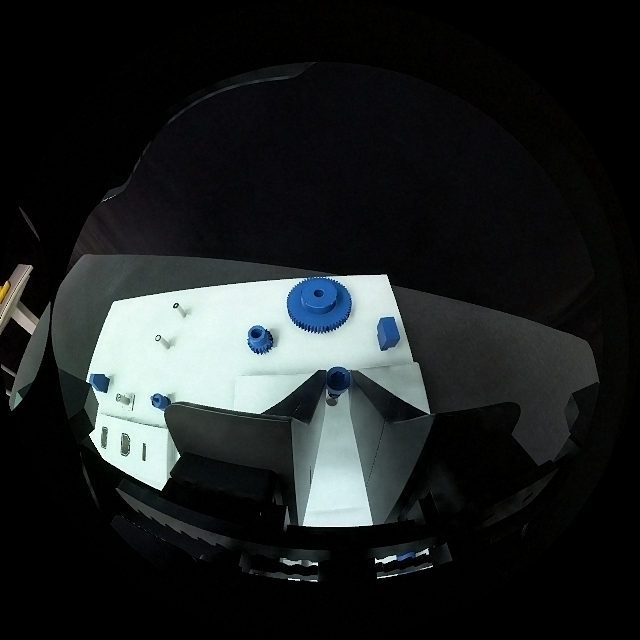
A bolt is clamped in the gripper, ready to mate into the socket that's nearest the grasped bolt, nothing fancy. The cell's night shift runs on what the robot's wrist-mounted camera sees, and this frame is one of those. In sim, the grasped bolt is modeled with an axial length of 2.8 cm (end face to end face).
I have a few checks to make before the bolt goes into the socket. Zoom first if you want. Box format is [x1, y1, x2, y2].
[300, 350, 400, 450]
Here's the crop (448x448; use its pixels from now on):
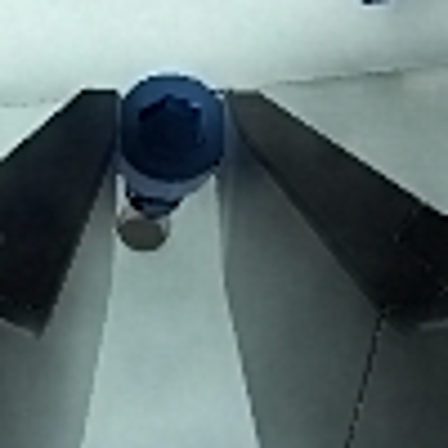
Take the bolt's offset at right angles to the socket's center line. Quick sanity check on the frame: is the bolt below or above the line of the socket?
Below
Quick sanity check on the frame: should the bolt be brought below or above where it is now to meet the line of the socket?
Above
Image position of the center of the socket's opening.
(144, 224)
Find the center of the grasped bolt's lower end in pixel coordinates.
(154, 188)
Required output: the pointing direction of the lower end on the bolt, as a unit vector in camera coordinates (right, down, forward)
[-0.01, 0.54, 0.84]
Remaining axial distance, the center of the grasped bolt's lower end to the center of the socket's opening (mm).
Unclear when looking along the axis: probably 26 to 44 mm. A side view would settle it.
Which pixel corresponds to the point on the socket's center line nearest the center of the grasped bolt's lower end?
(155, 176)
